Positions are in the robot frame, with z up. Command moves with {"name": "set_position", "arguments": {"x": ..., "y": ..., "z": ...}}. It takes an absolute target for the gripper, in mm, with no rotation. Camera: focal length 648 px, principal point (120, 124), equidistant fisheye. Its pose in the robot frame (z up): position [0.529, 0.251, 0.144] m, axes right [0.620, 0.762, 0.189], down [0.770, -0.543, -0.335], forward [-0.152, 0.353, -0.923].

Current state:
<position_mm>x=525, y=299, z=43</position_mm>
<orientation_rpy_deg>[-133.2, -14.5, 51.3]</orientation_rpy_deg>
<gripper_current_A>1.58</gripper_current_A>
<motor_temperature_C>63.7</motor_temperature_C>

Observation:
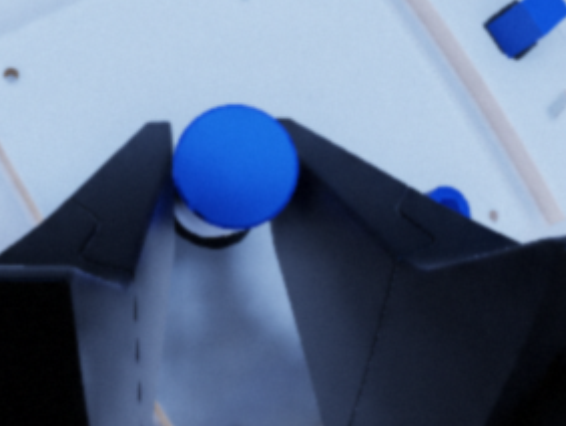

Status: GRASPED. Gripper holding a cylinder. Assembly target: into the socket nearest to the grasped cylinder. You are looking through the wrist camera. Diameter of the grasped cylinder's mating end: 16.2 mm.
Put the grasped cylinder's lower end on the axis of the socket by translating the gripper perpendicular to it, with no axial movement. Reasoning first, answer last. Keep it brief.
Now at x=525, y=299, z=43
Move by x=1, y=3, z=0
x: 525 + 1 = 526
y: 299 + 3 = 302
z: 43 + 0 = 43
Answer: {"name": "set_position", "arguments": {"x": 526, "y": 302, "z": 43}}
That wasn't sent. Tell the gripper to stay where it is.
{"name": "set_position", "arguments": {"x": 525, "y": 299, "z": 43}}
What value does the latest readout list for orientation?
[-133.2, -14.5, 51.3]
